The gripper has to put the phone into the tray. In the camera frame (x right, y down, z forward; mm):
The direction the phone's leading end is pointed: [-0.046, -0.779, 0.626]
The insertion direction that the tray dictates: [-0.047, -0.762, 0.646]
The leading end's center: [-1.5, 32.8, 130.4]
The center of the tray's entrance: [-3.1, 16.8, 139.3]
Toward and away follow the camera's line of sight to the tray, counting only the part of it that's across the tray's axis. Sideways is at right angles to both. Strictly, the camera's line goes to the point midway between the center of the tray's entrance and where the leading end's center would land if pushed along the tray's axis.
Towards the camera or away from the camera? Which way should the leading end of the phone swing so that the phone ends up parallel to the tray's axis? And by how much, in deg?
away, 2°

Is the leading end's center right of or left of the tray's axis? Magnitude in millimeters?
right, 1 mm

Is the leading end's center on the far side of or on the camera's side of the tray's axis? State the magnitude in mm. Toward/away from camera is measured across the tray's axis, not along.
far side, 4 mm
